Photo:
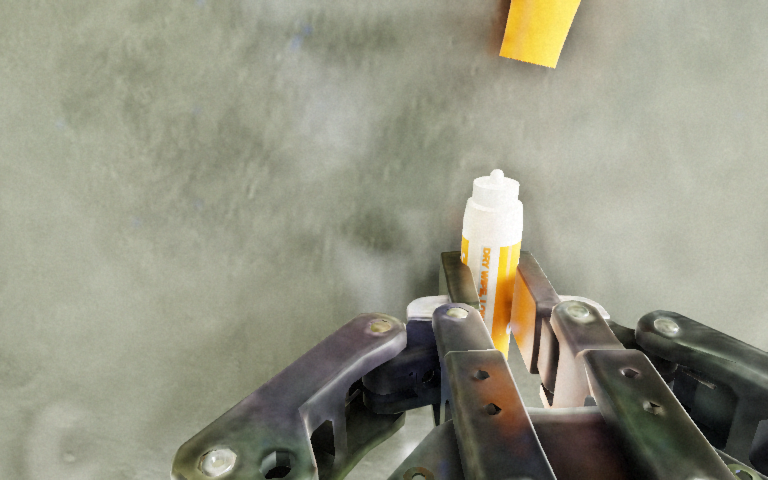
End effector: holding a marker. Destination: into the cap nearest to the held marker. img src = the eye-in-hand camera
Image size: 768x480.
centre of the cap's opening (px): [526, 61]
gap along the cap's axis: 29.1 mm

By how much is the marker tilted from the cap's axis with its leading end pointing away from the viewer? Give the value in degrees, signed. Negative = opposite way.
-6

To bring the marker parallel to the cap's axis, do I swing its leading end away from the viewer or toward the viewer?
away

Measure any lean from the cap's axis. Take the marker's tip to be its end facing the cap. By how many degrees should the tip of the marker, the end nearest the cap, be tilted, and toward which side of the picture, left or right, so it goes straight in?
11° to the right

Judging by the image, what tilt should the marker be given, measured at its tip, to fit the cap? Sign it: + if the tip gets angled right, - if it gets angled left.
11°
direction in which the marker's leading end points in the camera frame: [0.00, -0.91, -0.41]
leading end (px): [497, 169]
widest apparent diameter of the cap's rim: 52 px
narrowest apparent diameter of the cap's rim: 1 px
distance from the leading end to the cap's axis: 7.4 mm
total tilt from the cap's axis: 12°
